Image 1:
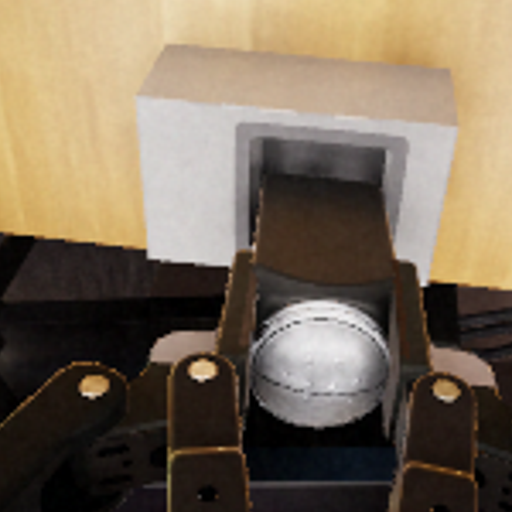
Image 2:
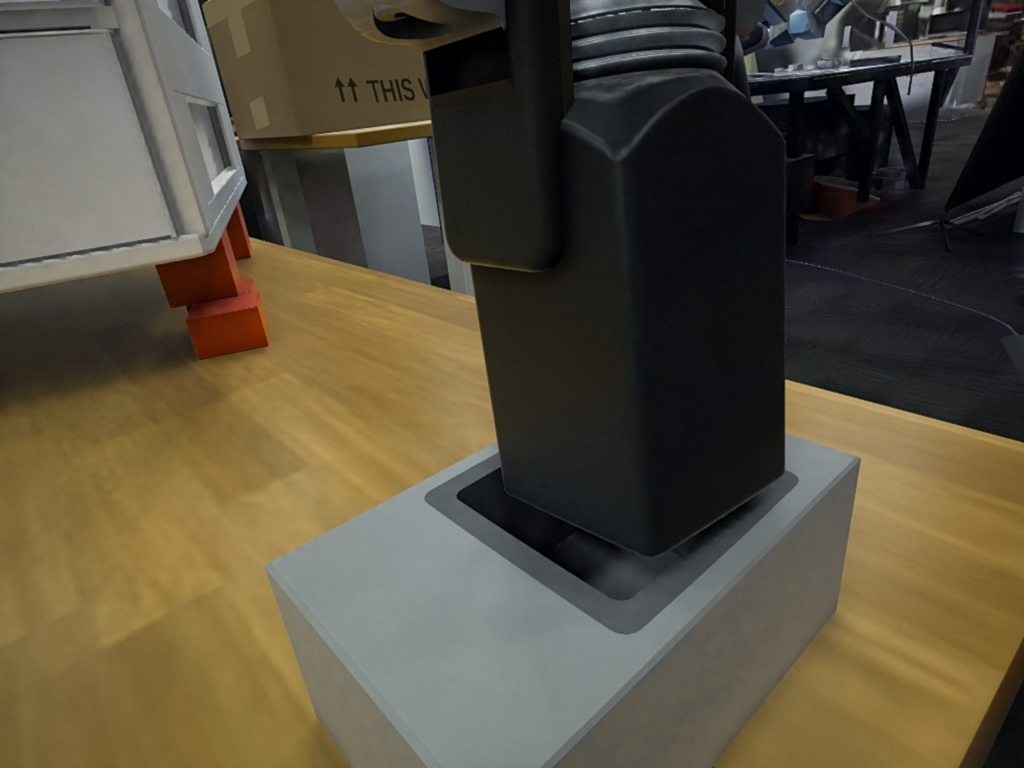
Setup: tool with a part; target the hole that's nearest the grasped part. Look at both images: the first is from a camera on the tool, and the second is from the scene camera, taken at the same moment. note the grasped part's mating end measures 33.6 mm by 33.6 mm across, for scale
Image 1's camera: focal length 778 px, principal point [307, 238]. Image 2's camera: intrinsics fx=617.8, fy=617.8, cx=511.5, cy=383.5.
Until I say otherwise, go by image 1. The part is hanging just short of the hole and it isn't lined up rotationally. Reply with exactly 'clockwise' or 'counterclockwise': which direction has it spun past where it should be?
clockwise
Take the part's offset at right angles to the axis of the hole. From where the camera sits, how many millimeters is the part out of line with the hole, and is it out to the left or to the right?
1 mm, to the right
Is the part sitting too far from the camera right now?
Yes
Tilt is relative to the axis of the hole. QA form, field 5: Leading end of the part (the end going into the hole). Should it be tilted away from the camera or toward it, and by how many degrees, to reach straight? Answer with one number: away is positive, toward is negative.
-8.2°
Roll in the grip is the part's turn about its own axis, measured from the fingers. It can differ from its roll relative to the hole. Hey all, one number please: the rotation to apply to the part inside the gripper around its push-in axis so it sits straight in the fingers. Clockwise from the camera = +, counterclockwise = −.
-1.8°
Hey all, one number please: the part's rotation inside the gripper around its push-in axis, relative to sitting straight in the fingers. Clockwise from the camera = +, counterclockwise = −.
1.8°
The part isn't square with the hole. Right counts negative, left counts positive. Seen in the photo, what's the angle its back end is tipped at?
-4.4°
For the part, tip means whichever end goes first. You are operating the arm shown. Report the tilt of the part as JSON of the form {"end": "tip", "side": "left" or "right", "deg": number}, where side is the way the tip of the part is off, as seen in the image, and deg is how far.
{"end": "tip", "side": "left", "deg": 4.4}
